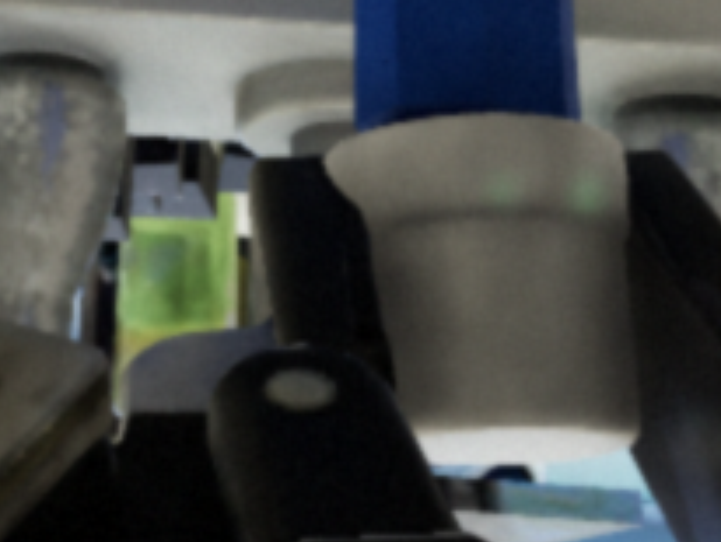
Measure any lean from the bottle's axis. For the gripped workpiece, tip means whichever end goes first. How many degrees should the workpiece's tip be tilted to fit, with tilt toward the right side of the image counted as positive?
4.1°
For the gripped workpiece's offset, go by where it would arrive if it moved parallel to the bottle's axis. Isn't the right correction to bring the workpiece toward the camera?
No
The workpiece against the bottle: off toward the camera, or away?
toward the camera
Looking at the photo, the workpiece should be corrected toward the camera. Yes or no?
No
